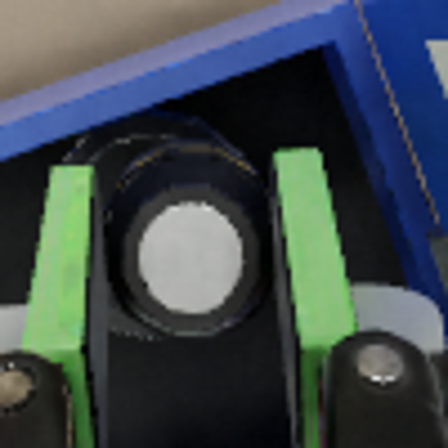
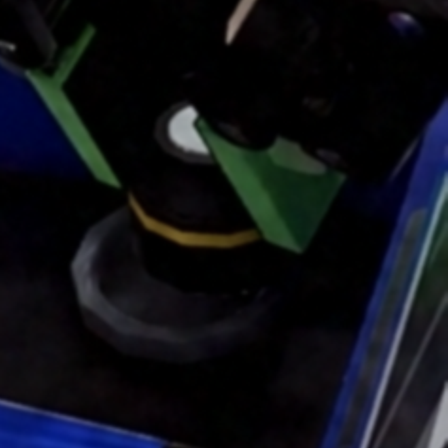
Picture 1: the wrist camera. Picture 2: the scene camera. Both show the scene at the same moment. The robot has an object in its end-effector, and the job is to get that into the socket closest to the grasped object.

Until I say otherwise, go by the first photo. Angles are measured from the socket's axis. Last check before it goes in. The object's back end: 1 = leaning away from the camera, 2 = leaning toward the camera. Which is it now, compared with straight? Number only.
2

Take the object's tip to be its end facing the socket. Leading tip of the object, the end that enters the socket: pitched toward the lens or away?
Away

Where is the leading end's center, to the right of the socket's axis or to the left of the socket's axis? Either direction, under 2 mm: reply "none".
Right

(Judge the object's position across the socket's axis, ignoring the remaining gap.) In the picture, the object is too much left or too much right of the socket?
Too much right

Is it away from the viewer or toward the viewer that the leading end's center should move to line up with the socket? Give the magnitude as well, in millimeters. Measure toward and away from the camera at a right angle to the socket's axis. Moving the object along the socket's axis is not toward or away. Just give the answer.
3 mm away

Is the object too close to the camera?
Yes.

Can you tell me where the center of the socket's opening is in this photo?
[152, 226]

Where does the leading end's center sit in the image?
[190, 224]

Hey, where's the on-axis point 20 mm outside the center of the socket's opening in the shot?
[147, 265]

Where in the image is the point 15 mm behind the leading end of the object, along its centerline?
[190, 243]

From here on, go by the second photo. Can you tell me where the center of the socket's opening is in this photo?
[181, 261]

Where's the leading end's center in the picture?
[217, 246]

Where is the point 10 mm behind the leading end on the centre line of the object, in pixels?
[215, 199]

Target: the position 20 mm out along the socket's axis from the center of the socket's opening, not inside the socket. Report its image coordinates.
[170, 175]

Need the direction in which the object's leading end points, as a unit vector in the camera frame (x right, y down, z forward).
[0.13, 0.83, 0.55]

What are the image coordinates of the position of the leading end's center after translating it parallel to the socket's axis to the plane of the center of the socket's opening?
[219, 268]

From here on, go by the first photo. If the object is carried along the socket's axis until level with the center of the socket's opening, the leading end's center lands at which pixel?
[190, 214]
